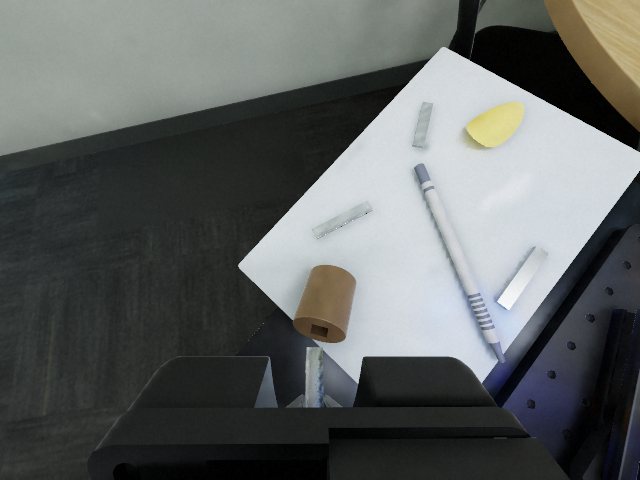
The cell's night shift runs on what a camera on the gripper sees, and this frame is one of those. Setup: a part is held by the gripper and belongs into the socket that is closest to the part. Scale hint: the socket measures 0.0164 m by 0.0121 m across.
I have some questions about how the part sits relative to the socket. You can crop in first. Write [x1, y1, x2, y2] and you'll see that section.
[250, 310, 400, 460]
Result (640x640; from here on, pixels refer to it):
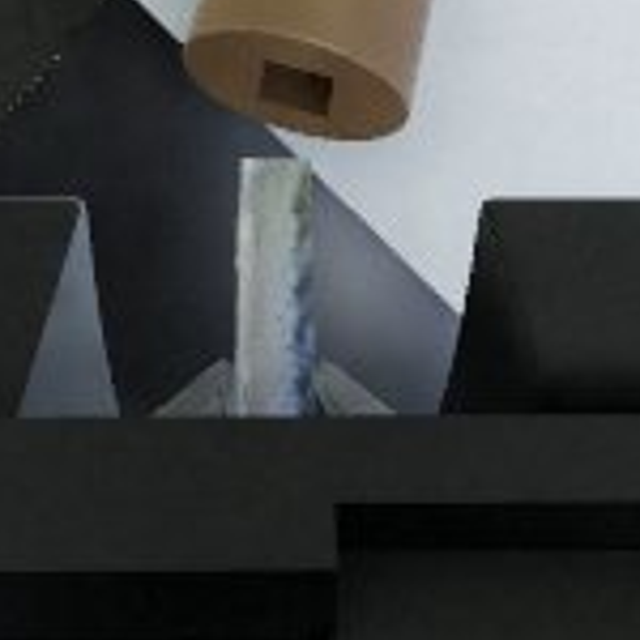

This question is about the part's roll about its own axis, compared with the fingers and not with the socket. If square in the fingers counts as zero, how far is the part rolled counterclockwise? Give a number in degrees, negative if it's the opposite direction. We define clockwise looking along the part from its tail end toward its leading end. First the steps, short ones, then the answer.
Across its leading end, its midline runs from [240, 176] to [307, 177]
Square in the fingers, that would run from [240, 176] to [307, 176]
So it's rolled about 2° clockwise
=> -2

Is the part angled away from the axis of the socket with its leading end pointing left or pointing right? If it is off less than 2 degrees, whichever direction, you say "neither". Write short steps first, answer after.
Leading end at [273, 176]
20 mm back along its center line: [272, 326]
If it were straight, that would be at [234, 323]
The difference has a component of 37.5 px right
At about 7.45 px/mm, that's 37.5 / 7.45 = 5.0 mm
Its tail end leans asin(5.0 / 20) = 14° that way, so its leading end points left
=> left

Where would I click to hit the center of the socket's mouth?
[293, 88]

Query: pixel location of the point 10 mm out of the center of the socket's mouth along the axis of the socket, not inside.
[276, 151]

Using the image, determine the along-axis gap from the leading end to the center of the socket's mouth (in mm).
14.5

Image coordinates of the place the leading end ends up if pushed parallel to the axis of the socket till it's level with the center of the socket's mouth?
[298, 83]

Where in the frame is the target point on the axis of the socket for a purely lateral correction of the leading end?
[268, 181]
